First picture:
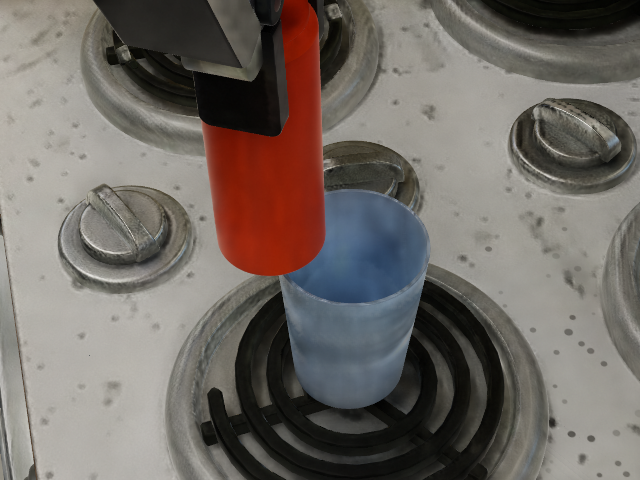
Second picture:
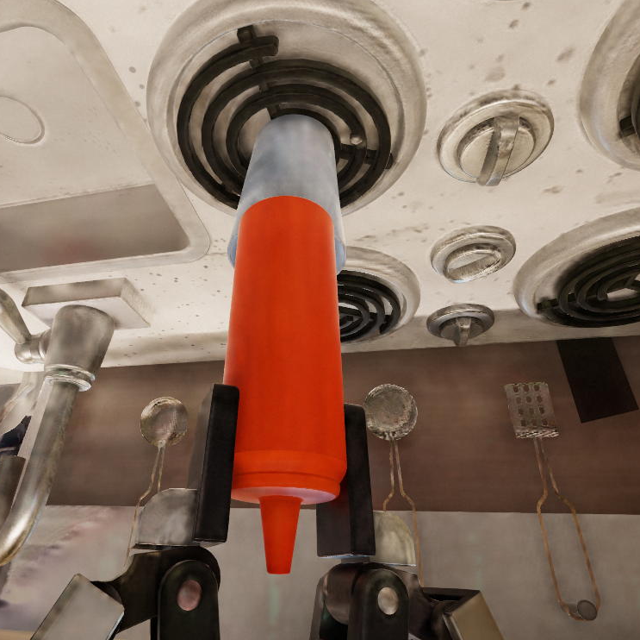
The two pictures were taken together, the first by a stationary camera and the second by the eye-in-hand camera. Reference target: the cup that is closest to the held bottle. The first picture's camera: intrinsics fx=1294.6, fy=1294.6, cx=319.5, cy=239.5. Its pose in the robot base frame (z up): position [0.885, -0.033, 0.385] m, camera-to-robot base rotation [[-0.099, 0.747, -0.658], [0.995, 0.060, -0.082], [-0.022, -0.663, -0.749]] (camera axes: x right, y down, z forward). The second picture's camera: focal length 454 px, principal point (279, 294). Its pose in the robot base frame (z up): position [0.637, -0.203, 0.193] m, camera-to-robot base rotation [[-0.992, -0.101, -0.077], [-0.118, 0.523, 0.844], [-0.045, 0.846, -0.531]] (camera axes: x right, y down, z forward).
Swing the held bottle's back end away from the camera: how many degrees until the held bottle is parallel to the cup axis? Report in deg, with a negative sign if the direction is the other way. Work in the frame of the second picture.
1

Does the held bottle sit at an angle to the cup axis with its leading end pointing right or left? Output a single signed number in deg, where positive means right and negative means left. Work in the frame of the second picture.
-1

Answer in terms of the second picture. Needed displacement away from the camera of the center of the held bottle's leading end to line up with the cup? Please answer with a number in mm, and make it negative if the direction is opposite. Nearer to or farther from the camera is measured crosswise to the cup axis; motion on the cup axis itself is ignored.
24.8

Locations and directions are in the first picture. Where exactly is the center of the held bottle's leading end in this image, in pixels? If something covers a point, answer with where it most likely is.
(271, 237)

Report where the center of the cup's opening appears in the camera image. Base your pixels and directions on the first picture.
(352, 245)

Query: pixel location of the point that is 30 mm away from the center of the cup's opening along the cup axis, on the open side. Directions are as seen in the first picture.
(352, 178)

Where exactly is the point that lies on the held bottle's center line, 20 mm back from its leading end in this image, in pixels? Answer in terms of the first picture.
(267, 192)

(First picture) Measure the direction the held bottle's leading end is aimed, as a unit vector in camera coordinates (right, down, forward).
[0.03, 0.68, 0.74]

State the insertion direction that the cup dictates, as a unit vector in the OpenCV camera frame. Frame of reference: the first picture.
[0.02, 0.66, 0.75]

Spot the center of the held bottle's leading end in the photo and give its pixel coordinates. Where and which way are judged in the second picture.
(286, 227)

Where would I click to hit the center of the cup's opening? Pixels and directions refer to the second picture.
(286, 257)

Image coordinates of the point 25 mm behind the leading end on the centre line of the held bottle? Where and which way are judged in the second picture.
(285, 286)

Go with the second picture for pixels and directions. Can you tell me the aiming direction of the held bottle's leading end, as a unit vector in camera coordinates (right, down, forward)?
[0.03, -0.84, 0.54]

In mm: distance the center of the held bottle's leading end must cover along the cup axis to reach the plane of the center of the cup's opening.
5.0 mm

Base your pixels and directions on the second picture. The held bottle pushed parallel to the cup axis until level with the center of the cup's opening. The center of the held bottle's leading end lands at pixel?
(286, 216)

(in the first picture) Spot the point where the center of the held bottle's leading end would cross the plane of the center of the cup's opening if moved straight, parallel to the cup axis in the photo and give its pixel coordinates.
(272, 248)

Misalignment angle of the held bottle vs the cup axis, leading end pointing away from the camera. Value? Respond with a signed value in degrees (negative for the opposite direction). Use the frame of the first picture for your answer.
-1

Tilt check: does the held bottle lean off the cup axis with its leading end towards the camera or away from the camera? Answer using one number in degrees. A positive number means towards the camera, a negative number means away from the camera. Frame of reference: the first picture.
1
